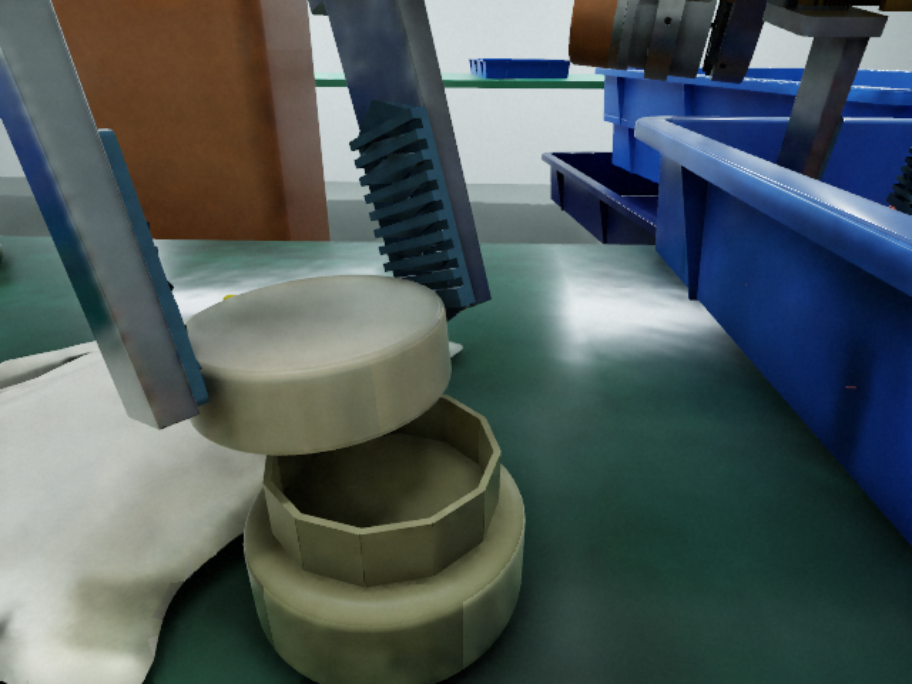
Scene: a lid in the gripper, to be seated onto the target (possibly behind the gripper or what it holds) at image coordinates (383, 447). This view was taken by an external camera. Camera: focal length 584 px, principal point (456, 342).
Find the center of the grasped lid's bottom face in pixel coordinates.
(325, 383)

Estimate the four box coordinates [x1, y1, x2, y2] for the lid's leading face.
[189, 332, 451, 459]

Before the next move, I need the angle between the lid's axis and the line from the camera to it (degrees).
63.5 deg

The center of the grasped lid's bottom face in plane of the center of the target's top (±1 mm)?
no

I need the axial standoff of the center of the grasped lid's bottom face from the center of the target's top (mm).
9 mm

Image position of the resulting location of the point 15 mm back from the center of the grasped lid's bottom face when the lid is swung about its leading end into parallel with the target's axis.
(317, 316)

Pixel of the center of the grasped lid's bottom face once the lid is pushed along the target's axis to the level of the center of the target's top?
(329, 418)

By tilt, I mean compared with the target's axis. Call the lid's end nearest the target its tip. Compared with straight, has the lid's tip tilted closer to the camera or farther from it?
Closer to the camera.

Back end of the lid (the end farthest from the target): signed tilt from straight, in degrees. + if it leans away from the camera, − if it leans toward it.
3.1°

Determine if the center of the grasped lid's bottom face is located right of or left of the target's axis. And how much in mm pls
left, 10 mm

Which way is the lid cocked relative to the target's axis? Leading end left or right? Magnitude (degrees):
right, 3.5 deg

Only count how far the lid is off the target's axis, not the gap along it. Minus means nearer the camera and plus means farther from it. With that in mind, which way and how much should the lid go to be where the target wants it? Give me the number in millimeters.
-12 mm
